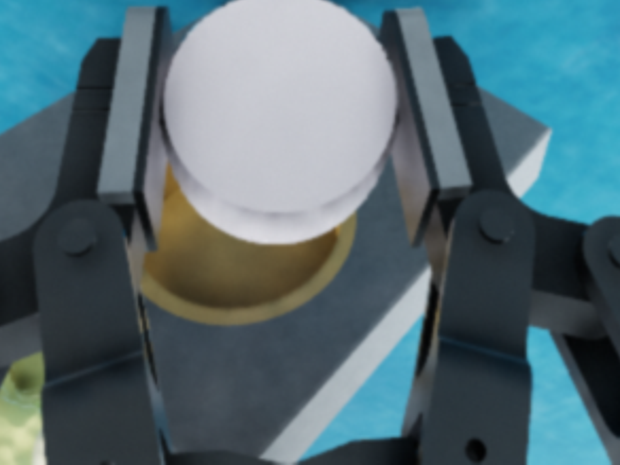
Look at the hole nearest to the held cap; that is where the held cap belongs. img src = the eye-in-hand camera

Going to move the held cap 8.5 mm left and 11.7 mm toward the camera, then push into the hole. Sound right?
Not yet. That move goes the wrong way. Tilt the held cap's rear end 25° away from the camera, pivoting on its leading end. Shift the held cap 8.5 mm left and 11.7 mm away from the camera. Then slide it straight in.
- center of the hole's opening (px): (238, 213)
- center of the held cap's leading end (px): (278, 132)
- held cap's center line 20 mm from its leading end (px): (281, 96)
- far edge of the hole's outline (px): (239, 135)
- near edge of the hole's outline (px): (237, 308)
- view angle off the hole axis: 37°
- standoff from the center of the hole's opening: 38.9 mm
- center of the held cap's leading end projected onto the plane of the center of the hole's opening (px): (277, 255)
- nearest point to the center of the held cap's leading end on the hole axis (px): (234, 91)
